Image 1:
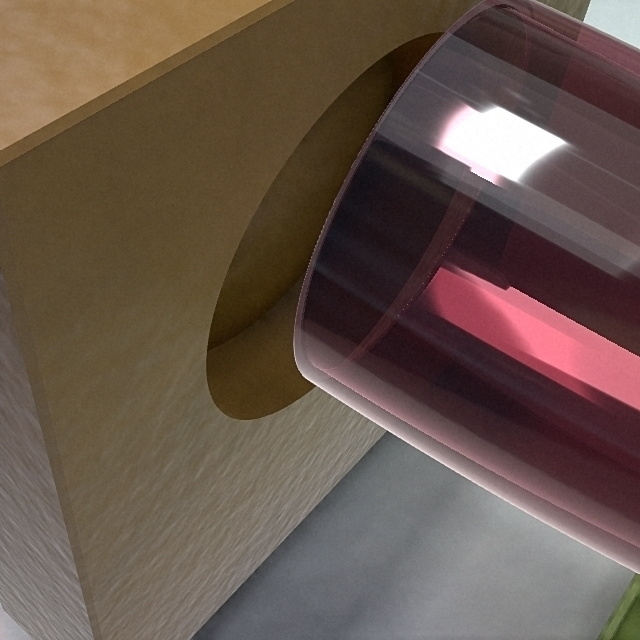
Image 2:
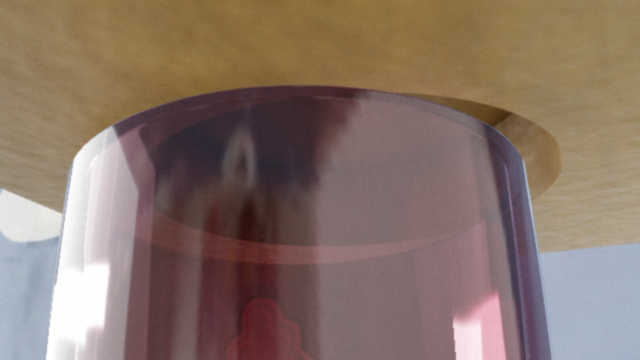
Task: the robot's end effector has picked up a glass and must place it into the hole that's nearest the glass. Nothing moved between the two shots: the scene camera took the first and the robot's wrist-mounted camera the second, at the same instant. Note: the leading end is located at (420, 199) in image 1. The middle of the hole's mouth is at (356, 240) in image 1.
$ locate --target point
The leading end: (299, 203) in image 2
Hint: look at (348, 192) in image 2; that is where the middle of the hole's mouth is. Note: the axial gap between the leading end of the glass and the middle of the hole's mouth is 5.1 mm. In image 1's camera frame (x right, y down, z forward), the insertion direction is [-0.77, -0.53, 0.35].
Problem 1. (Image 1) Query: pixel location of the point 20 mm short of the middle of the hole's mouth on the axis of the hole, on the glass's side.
(447, 297)
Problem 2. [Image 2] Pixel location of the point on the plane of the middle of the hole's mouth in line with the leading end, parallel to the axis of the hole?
(299, 176)
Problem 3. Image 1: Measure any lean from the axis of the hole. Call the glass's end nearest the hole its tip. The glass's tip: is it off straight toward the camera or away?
Toward, by 2.7°.
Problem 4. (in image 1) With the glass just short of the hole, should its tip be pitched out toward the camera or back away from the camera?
Back away from the camera
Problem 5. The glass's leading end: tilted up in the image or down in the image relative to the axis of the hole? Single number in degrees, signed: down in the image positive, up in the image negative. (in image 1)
1.8
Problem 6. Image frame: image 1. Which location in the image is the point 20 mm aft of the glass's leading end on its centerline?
(517, 253)
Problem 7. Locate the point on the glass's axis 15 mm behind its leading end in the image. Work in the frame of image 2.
(301, 287)
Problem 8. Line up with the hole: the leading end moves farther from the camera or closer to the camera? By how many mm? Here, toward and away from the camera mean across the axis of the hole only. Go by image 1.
3.8 mm closer
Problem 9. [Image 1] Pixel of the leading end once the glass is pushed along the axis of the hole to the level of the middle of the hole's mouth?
(397, 186)
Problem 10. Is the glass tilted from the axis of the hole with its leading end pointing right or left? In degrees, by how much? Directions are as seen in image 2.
0.3 degrees right
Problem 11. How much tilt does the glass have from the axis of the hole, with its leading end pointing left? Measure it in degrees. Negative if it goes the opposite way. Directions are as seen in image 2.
-0.3
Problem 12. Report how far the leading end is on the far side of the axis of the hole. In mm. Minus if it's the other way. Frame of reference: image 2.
-9.0
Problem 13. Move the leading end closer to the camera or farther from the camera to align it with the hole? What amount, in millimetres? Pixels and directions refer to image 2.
9.0 mm farther
